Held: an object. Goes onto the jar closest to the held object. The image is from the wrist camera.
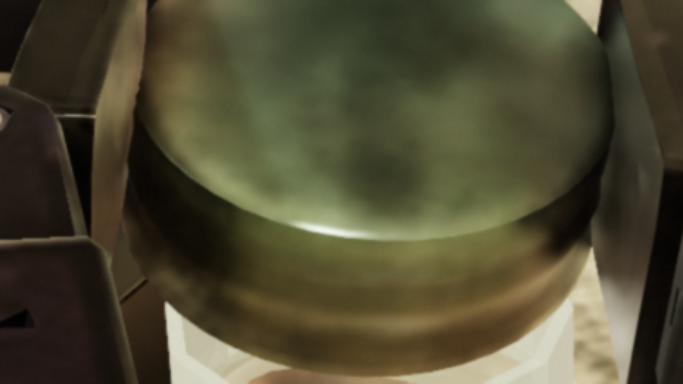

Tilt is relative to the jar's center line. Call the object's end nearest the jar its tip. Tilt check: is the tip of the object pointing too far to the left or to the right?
left

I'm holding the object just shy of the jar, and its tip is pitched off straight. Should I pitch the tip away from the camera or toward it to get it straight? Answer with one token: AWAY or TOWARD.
TOWARD

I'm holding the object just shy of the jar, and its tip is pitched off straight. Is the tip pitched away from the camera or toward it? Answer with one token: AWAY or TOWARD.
AWAY
